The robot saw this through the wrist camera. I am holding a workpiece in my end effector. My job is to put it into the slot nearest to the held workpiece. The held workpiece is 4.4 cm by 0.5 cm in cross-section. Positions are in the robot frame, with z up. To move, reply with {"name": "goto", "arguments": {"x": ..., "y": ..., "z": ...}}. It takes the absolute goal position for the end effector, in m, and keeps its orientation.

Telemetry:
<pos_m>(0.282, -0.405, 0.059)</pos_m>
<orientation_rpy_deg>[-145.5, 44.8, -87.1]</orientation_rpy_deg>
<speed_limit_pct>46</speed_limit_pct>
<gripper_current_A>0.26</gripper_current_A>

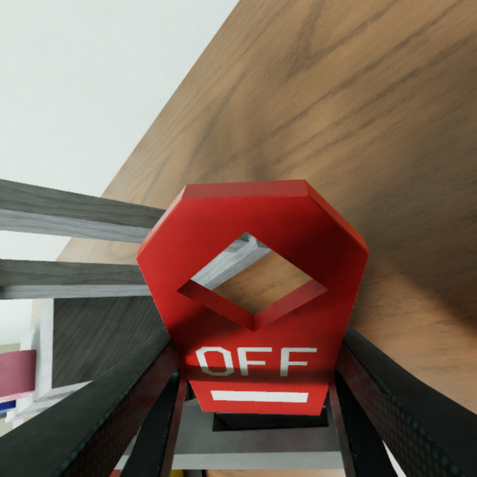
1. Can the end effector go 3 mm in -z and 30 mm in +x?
{"name": "goto", "arguments": {"x": 0.312, "y": -0.405, "z": 0.056}}
